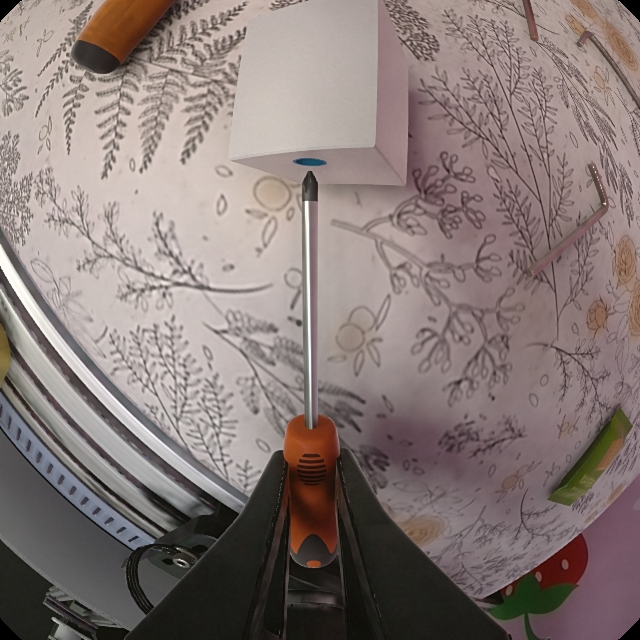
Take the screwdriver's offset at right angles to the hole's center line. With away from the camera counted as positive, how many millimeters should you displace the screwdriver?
-3 mm

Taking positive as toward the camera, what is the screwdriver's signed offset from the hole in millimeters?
-3 mm

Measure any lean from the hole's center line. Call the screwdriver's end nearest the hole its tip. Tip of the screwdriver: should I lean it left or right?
Right.

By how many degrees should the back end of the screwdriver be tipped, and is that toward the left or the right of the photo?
3°, toward the left.

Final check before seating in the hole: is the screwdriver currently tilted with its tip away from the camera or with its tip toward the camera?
It is tilted with its tip 2° toward the camera.

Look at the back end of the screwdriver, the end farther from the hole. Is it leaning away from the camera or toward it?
Away
